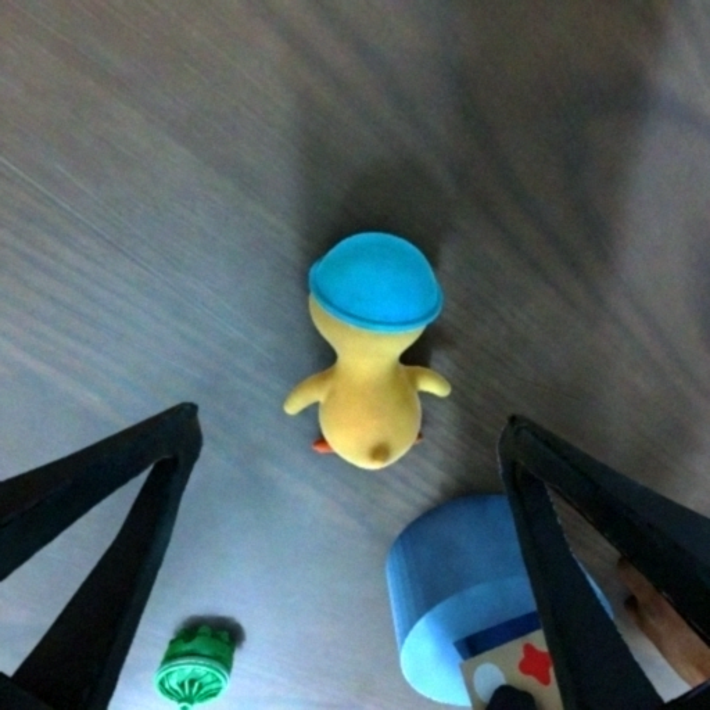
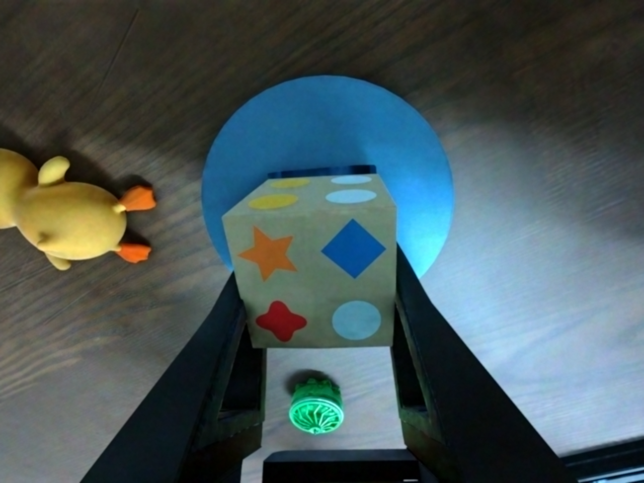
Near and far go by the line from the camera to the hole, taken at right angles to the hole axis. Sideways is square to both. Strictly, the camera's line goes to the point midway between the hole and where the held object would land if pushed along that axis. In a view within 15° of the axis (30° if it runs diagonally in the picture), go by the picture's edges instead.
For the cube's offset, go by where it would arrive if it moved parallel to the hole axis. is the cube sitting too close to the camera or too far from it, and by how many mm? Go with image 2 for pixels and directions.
too far from the camera, 0.9 mm

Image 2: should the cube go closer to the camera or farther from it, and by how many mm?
closer to the camera, 0.9 mm

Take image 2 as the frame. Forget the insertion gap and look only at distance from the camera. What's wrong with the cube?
Too far from the camera.

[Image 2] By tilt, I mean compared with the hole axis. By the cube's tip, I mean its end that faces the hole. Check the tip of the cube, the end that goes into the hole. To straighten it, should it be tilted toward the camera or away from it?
Toward the camera

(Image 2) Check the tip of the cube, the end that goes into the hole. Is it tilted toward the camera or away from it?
Away from it
